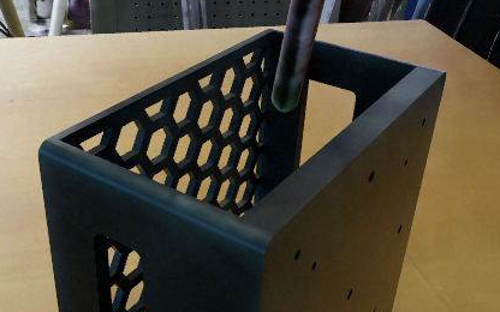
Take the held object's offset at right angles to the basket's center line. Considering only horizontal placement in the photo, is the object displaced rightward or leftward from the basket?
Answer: It's displaced rightward.
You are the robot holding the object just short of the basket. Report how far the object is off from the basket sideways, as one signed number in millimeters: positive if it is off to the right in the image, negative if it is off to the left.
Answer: +7.5 mm
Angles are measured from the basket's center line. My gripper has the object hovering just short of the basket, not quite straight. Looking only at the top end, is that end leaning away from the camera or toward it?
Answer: Toward the camera.
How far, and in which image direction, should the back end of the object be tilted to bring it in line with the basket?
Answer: 5° to the left
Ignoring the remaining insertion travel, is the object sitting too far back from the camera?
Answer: No.
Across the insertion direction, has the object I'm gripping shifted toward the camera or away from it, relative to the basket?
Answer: It has shifted toward the camera.
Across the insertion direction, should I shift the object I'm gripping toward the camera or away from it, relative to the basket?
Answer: I should shift it away from the camera.
